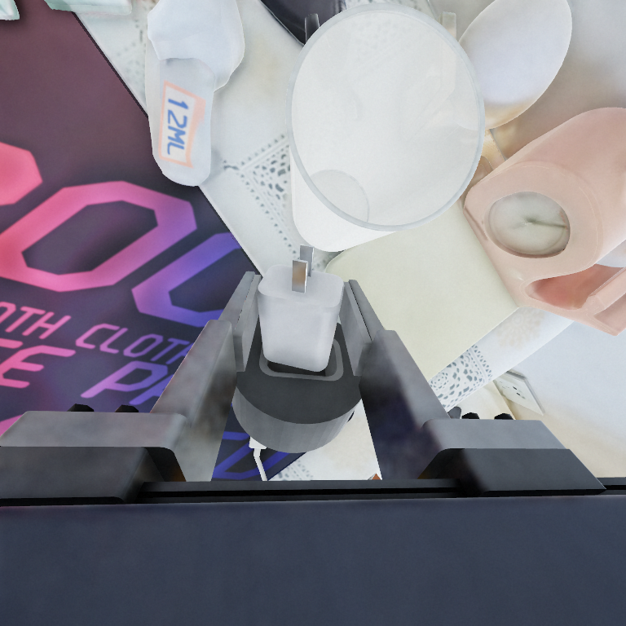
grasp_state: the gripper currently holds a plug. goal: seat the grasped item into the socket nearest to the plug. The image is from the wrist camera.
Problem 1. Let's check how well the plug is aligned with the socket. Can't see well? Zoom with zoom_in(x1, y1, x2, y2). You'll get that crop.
zoom_in(180, 220, 410, 450)
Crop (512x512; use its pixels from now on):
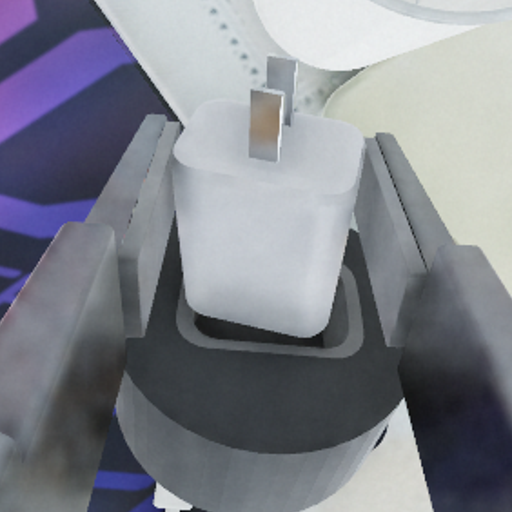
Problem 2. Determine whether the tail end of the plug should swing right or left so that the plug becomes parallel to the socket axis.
Right
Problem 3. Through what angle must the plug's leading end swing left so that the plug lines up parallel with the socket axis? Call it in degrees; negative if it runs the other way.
5
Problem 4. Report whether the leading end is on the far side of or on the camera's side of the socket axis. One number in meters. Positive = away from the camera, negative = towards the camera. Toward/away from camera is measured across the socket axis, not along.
-0.0011
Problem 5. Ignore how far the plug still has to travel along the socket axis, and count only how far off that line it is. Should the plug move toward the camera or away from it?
away
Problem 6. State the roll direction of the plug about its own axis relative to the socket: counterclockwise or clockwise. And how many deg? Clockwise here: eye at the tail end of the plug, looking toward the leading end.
13° clockwise
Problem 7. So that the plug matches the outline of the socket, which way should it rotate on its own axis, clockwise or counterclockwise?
Counterclockwise
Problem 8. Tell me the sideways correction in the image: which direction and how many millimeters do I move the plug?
Right, 3.2 mm
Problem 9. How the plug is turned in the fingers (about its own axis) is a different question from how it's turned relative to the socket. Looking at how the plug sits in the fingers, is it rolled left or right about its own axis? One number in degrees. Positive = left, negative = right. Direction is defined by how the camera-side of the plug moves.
14
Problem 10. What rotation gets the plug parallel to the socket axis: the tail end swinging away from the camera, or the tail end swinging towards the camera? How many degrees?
6° away
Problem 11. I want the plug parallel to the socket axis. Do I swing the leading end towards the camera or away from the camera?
Towards
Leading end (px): (262, 290)
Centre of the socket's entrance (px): (272, 297)
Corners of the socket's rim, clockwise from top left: (200, 250), (341, 265), (353, 350), (188, 336)
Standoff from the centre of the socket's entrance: 0.0031 m
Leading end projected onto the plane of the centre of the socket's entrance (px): (261, 297)
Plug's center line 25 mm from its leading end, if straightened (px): (277, 227)
